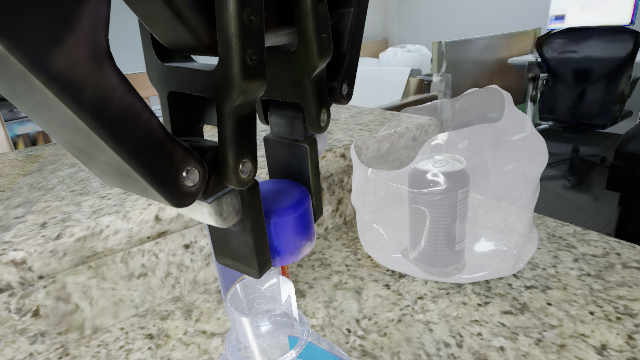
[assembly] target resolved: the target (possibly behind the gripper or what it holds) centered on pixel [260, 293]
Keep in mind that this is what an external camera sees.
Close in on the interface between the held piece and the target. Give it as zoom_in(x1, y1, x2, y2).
zoom_in(180, 150, 380, 350)
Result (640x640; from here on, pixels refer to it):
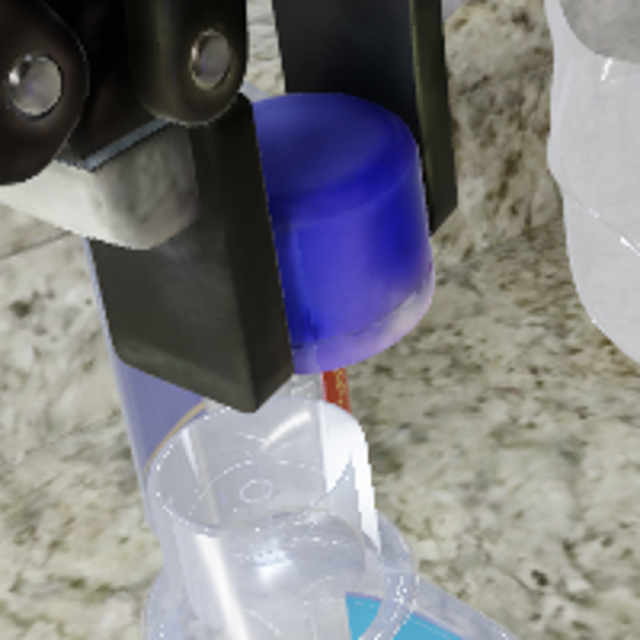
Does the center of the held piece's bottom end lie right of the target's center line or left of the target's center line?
right
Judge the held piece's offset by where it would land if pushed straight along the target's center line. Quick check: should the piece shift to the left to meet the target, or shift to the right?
It should shift to the left.
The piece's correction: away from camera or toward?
Toward the camera.
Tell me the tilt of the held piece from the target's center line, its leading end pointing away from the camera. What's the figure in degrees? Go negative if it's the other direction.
6
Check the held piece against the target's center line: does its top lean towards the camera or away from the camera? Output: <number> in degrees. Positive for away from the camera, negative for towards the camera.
-6
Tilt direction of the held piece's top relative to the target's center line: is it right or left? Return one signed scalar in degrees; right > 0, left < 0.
-1
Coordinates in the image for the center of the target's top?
[257, 459]
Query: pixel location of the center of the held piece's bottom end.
[312, 292]
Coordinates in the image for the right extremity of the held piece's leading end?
[432, 267]
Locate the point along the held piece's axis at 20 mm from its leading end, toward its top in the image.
[289, 155]
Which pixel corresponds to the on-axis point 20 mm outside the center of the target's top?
[229, 312]
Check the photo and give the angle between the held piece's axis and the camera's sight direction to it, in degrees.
53°
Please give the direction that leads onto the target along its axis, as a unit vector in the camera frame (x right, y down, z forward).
[0.09, 0.92, 0.37]
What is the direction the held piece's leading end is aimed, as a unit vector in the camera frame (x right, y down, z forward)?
[0.08, 0.88, 0.47]
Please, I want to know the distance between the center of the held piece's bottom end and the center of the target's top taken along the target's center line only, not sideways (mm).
12.3 mm
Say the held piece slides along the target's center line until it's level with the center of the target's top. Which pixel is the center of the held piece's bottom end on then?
[325, 375]
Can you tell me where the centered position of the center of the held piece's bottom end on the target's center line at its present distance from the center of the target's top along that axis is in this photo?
[241, 371]
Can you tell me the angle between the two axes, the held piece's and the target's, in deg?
6°
